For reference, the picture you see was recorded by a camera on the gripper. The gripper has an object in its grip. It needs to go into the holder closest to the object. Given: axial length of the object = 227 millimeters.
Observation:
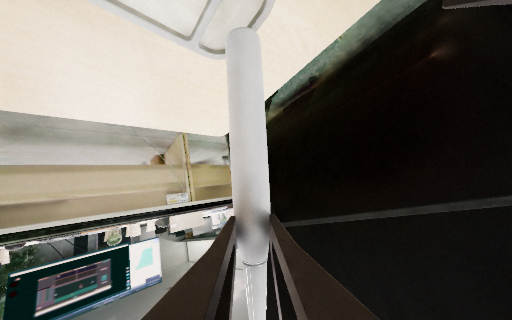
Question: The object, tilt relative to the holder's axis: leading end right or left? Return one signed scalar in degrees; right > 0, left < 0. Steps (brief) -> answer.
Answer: Leading end at [242, 40]
50 mm back along its center line: [246, 109]
If it were straight, that would be at [259, 100]
The difference has a component of 14.8 px left
At about 1.54 px/mm, that's 14.8 / 1.54 = 9.6 mm
Its rear end leans asin(9.6 / 50) = 11° that way, so its leading end points right
Answer: 11
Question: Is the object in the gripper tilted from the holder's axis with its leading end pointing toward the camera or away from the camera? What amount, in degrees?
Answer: Toward, 9 degrees
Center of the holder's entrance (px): [234, 20]
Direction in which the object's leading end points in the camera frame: [-0.06, -0.99, 0.09]
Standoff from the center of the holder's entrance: 20.5 mm
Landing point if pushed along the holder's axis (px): [237, 19]
